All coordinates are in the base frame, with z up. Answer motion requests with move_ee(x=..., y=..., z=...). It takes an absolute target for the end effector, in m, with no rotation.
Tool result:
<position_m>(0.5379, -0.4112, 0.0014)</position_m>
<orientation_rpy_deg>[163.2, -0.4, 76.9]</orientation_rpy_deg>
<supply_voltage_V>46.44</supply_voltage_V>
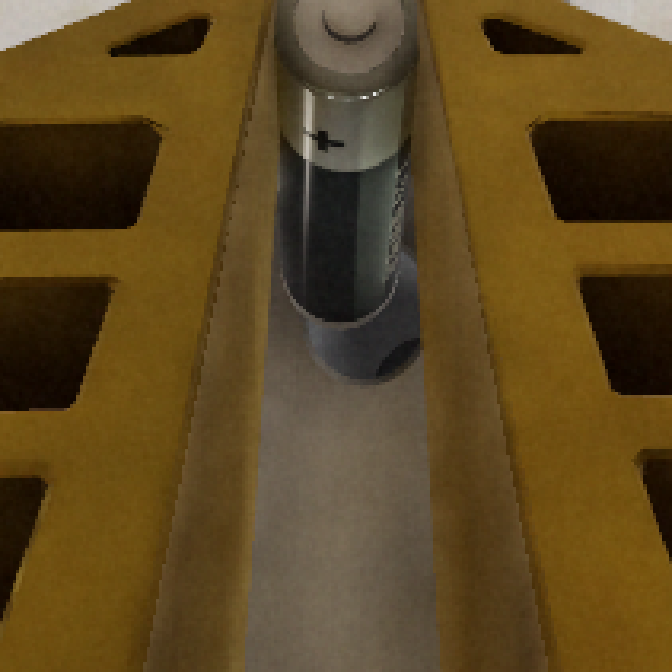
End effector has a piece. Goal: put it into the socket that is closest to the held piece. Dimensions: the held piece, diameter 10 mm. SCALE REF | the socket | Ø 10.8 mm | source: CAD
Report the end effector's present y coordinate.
-0.4112

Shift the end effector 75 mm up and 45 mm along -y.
move_ee(x=0.5379, y=-0.4562, z=0.0764)

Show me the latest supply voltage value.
46.44 V
